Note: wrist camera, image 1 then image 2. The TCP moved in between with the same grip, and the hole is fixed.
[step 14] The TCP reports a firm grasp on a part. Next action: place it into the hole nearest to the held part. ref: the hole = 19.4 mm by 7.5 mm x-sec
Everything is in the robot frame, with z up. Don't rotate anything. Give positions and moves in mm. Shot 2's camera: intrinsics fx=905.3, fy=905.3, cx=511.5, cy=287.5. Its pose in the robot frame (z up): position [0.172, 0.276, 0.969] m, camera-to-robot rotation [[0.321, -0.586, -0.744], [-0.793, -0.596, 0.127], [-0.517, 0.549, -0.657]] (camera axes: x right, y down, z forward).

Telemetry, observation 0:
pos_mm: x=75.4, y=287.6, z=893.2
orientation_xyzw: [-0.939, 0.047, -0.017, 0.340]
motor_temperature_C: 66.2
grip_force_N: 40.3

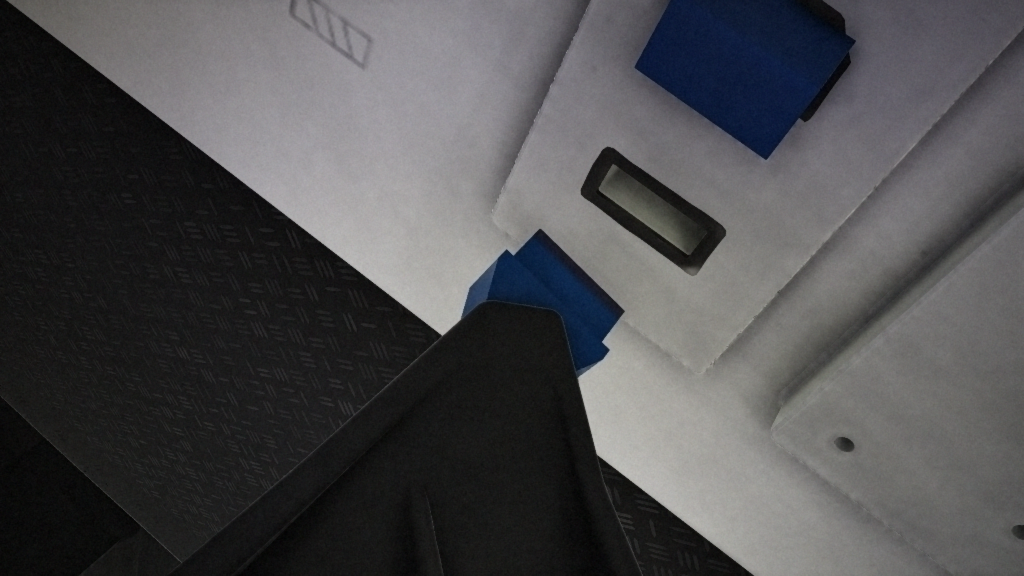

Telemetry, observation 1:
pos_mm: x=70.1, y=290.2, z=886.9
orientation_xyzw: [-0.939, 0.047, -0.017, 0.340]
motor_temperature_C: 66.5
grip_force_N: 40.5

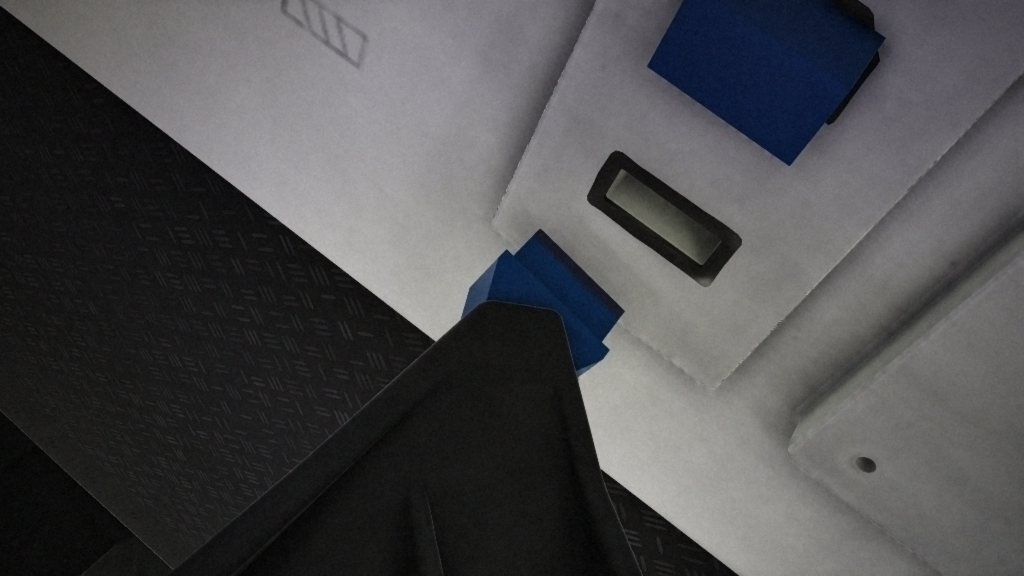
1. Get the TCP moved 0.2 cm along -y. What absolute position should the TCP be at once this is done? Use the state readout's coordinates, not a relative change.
x=70.1, y=288.2, z=886.9
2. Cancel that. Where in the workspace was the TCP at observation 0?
x=75.4, y=287.6, z=893.2
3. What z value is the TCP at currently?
886.9
